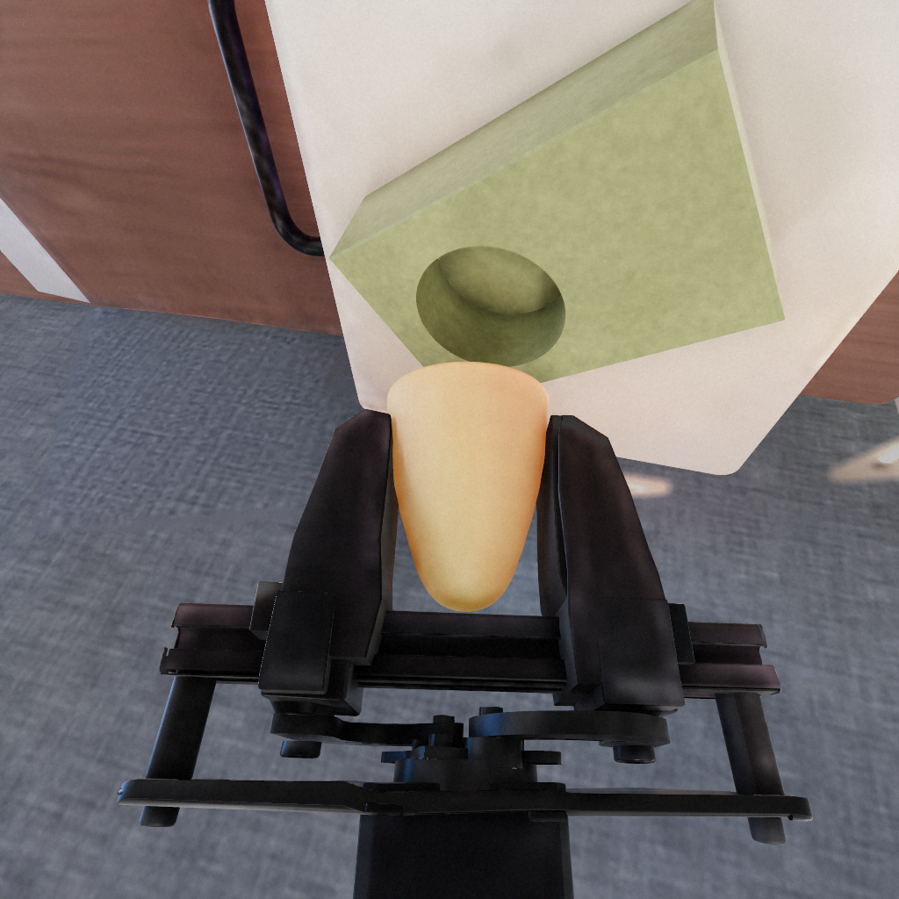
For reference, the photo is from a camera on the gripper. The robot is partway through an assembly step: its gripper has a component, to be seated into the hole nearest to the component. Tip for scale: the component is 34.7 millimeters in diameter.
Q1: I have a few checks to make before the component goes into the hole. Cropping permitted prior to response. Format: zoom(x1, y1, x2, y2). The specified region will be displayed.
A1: zoom(180, 140, 690, 650)
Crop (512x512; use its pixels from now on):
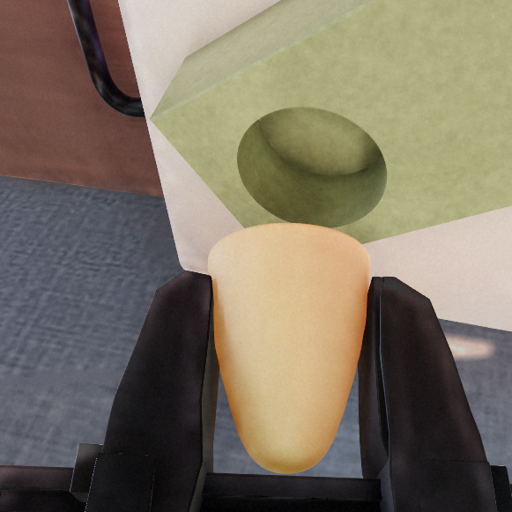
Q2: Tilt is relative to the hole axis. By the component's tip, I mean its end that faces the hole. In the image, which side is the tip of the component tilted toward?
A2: Left
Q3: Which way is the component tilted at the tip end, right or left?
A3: Left
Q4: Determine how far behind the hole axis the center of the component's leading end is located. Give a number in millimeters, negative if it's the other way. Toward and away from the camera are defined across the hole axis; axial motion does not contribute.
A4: 4.1
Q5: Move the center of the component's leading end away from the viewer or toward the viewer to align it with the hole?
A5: toward
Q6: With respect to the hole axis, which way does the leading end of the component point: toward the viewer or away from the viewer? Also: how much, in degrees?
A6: 12° toward
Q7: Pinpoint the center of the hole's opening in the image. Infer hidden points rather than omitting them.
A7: (309, 174)
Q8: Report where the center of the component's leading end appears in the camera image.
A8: (288, 261)
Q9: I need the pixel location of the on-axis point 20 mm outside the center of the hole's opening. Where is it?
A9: (291, 236)
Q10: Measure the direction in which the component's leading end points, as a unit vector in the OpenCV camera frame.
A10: [0.02, -0.93, 0.36]
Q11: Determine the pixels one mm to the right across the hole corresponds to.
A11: 4.3
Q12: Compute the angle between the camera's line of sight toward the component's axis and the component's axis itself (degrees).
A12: 64
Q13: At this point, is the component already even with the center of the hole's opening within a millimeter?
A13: no
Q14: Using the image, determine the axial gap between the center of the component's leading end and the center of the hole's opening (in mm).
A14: 23.5
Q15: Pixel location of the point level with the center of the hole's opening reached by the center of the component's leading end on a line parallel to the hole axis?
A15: (309, 187)
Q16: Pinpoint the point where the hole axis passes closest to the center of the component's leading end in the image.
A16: (288, 248)
